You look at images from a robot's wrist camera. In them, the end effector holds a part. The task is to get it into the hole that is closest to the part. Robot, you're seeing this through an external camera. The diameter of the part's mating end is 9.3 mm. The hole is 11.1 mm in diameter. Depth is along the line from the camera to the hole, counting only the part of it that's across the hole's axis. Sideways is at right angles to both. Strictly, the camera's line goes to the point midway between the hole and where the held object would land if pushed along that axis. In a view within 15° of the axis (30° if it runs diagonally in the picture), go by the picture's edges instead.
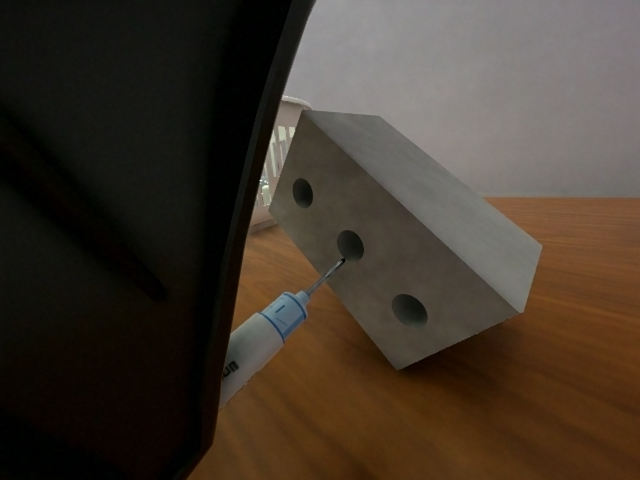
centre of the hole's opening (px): [349, 246]
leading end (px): [344, 259]
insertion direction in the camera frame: [0.69, -0.29, 0.66]
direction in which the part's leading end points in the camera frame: [0.64, -0.49, 0.60]
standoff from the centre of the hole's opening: 2.5 mm
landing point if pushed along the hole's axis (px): [349, 256]
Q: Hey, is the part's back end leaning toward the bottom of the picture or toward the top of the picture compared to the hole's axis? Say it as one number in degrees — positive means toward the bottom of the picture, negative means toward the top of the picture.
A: 11
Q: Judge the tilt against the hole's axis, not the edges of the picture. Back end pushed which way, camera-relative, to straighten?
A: Toward the camera.
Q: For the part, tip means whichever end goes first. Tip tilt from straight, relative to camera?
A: 6° toward the camera.
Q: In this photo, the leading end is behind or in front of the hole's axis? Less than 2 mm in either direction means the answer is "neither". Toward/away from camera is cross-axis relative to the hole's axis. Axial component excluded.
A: behind
